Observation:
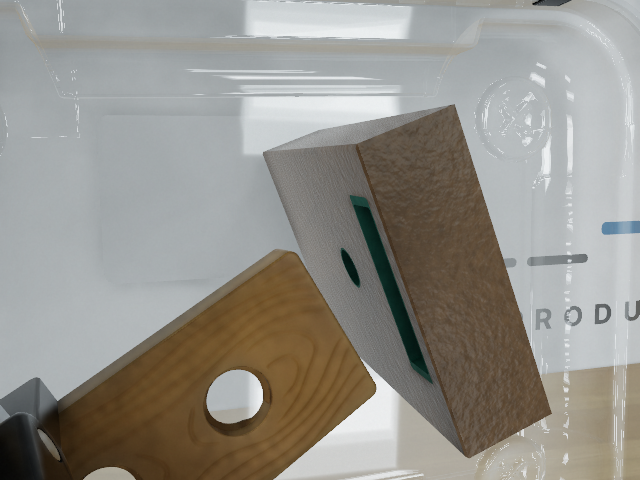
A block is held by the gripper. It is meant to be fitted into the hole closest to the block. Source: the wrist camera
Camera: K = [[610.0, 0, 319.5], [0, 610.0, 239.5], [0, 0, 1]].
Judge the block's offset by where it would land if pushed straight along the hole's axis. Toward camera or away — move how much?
3.3 mm toward the camera.
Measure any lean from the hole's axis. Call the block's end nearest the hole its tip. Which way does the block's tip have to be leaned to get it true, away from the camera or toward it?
Toward
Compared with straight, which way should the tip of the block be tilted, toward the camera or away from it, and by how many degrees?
Toward the camera, 5°
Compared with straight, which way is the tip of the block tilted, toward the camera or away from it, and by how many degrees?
Away from the camera, 5°
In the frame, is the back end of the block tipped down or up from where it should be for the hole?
down
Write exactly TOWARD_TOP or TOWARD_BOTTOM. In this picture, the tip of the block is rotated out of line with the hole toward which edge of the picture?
TOWARD_TOP
